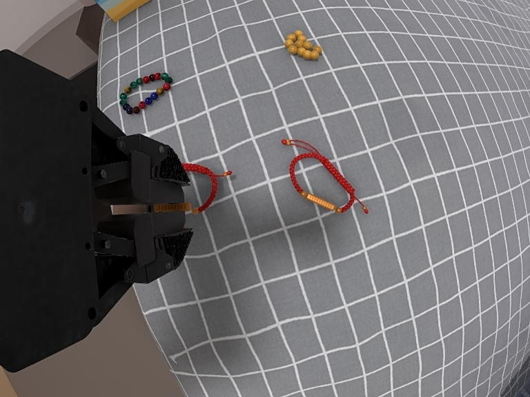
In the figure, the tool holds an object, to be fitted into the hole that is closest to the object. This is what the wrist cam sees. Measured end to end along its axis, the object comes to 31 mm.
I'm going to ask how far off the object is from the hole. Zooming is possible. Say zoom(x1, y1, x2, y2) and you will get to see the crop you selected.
zoom(130, 150, 230, 250)
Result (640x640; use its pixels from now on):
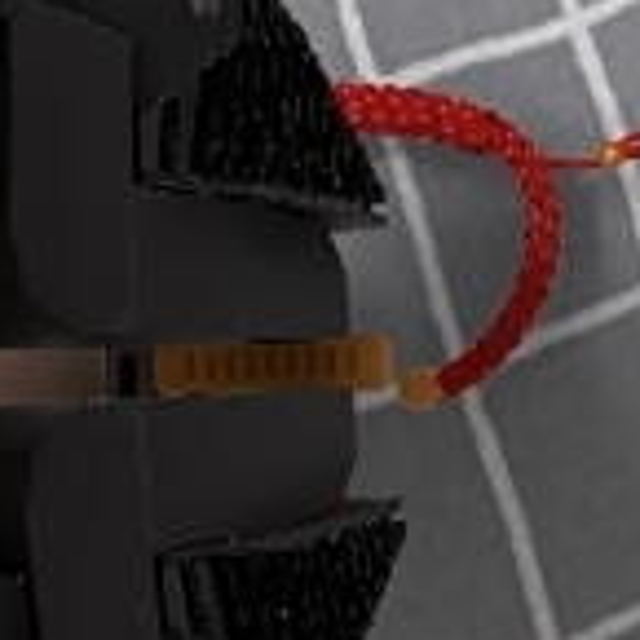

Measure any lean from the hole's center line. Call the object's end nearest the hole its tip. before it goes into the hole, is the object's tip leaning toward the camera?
yes

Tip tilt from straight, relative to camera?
19° toward the camera.
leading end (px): (156, 368)
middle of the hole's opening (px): (127, 386)
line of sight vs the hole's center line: 62°
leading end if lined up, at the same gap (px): (157, 386)
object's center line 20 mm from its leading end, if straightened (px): (298, 366)
